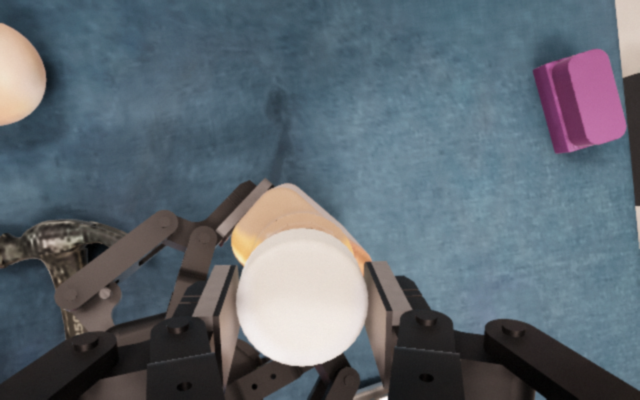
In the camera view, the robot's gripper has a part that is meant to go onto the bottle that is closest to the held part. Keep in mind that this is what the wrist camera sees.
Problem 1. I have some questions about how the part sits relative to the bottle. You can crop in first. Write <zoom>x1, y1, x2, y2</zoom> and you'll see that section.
<zoom>180, 170, 390, 380</zoom>
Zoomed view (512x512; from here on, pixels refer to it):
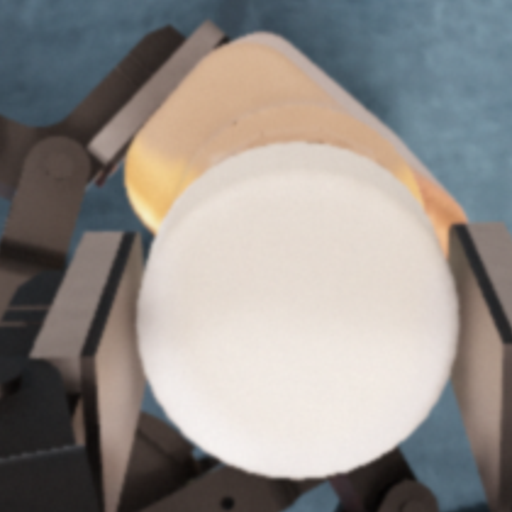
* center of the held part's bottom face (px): (297, 286)
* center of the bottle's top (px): (300, 245)
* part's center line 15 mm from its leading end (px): (299, 331)
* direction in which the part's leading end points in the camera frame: [-0.05, -0.19, 0.98]

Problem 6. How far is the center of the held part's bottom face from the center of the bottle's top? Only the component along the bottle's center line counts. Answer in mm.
Hard to tell when looking along the axis: about 16 to 35 mm. A side view would settle it.
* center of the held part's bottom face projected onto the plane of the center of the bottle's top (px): (296, 258)
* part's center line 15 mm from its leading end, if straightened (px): (299, 313)

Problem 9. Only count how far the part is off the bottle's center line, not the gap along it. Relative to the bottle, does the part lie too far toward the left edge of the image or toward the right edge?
It lies too far toward the left edge.

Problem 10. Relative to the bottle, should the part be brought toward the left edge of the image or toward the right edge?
It should be brought toward the right edge.

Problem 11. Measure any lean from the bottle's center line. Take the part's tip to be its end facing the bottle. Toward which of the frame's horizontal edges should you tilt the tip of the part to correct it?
Toward the bottom edge

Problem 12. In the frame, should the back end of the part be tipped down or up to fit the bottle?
up

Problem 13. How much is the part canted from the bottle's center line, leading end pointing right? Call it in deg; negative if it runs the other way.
+0.1

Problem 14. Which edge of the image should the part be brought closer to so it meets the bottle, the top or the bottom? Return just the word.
top
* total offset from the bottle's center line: 2 mm
